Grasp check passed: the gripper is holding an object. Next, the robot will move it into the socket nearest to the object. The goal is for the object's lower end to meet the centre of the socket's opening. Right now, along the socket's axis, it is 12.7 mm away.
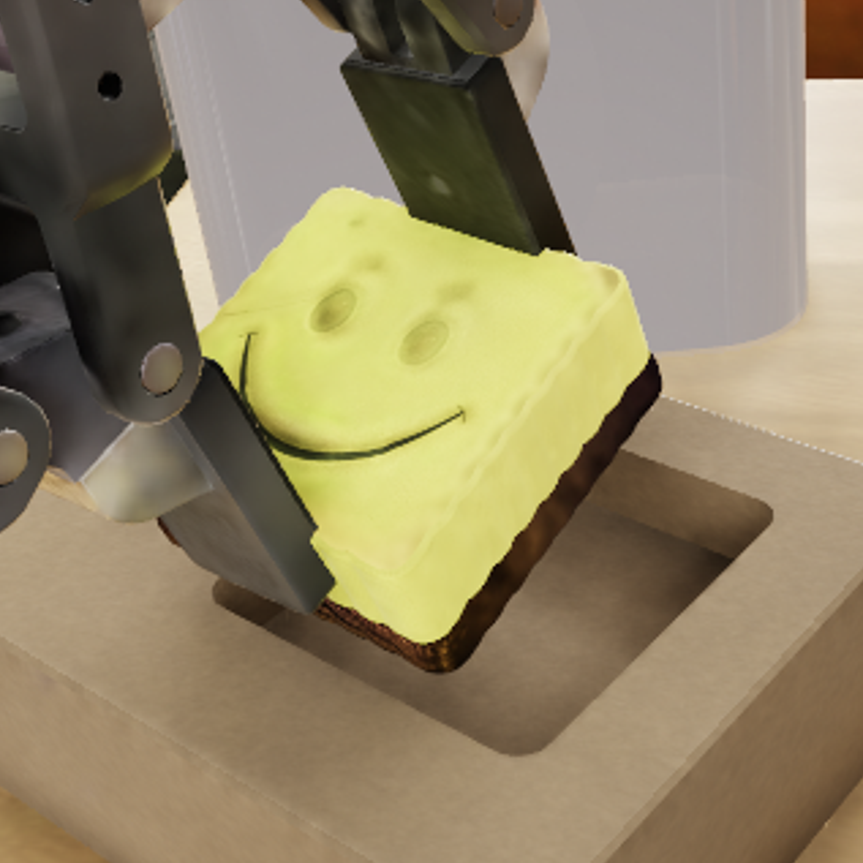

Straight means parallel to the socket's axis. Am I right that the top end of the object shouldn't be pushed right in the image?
No

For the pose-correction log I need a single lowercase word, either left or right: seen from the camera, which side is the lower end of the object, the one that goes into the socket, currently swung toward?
right

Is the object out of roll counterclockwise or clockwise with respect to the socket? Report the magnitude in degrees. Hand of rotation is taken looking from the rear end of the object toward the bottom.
1° counterclockwise

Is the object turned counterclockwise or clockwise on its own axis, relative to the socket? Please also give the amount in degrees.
1° counterclockwise

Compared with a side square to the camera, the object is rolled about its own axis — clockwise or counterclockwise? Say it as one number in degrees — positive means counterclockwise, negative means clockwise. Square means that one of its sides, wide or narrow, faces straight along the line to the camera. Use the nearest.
32

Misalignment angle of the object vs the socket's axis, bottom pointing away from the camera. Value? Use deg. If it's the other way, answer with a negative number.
14

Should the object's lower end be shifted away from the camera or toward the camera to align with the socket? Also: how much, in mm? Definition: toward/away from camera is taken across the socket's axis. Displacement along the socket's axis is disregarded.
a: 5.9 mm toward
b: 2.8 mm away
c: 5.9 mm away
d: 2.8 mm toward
a

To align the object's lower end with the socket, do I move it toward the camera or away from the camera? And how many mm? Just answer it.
5.9 mm toward

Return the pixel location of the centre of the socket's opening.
(491, 552)

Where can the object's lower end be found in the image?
(411, 460)

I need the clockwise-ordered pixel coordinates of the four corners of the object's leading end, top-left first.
(379, 279), (675, 378), (452, 687), (156, 540)

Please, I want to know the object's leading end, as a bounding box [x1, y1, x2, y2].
[156, 279, 675, 687]

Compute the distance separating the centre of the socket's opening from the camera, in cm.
22.9 cm

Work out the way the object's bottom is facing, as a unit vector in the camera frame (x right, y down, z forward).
[0.28, 0.63, 0.72]

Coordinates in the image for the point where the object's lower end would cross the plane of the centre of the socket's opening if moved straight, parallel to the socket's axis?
(424, 535)
